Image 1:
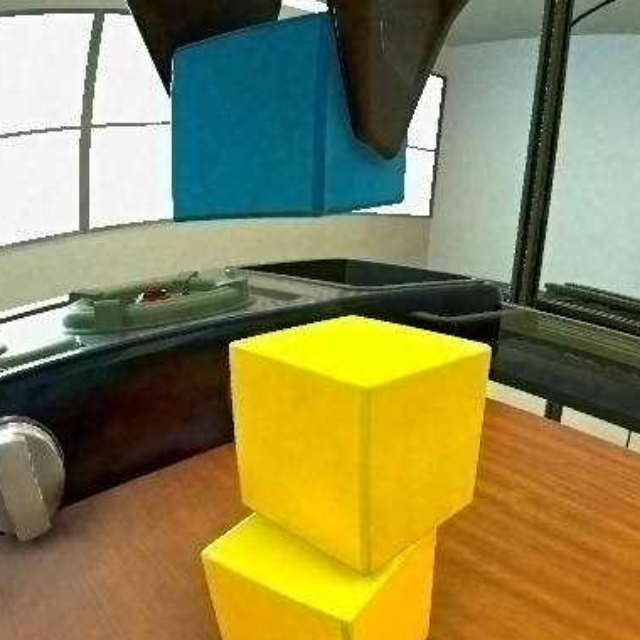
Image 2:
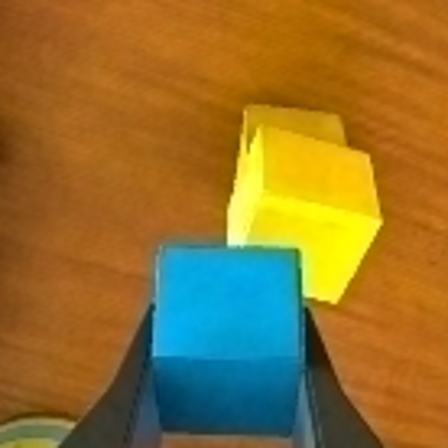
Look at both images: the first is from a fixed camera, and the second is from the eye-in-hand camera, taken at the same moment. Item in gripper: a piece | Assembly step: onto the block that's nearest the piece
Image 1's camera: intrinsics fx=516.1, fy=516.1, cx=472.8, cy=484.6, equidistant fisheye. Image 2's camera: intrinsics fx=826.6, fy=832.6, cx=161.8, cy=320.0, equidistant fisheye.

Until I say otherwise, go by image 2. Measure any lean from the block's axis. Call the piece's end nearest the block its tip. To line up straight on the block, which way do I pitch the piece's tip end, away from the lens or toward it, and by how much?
Away from the lens, 6°
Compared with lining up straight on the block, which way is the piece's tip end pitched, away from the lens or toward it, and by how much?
Toward the lens, 6°
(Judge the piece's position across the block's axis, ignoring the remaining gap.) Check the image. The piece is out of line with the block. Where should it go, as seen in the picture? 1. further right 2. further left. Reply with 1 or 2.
1
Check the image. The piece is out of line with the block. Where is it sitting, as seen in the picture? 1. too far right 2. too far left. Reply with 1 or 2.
2
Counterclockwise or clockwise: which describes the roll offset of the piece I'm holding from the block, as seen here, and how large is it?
Counterclockwise, 15°.
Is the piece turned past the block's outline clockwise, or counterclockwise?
counterclockwise
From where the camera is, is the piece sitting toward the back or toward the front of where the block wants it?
front
